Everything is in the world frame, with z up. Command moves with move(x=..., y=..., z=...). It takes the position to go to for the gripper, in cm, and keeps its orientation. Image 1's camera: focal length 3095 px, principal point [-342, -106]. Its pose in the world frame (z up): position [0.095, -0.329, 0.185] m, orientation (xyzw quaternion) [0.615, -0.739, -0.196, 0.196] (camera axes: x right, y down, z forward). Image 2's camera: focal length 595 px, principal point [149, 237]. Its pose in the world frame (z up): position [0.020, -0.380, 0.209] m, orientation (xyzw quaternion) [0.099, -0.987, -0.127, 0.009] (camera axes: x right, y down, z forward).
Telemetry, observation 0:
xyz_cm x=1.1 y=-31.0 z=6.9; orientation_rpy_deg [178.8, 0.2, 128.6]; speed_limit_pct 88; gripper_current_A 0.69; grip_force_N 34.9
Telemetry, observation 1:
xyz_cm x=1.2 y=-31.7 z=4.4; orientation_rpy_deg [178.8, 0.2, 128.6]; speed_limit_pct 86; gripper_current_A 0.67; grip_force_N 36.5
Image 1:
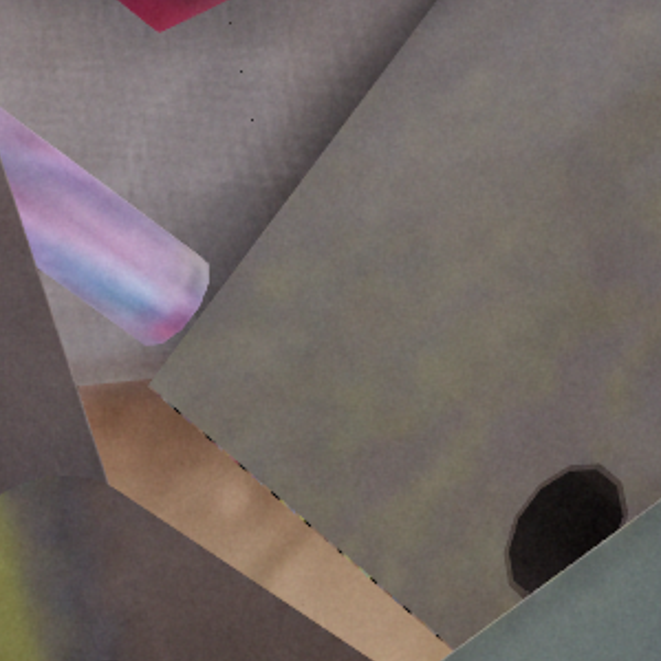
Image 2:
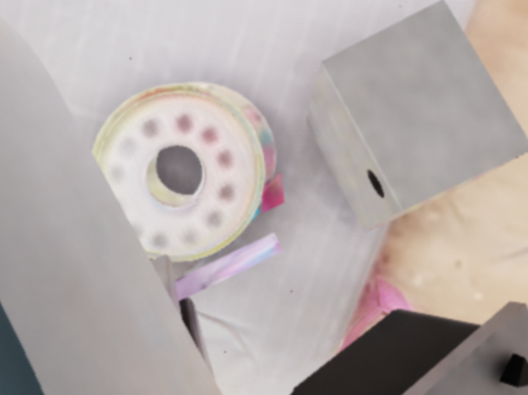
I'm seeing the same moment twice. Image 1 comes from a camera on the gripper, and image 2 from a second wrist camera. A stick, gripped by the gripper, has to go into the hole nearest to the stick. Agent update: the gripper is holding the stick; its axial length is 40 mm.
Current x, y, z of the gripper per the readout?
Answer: x=1.2 y=-31.7 z=4.4
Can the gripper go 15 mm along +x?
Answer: move(x=2.7, y=-31.7, z=4.4)
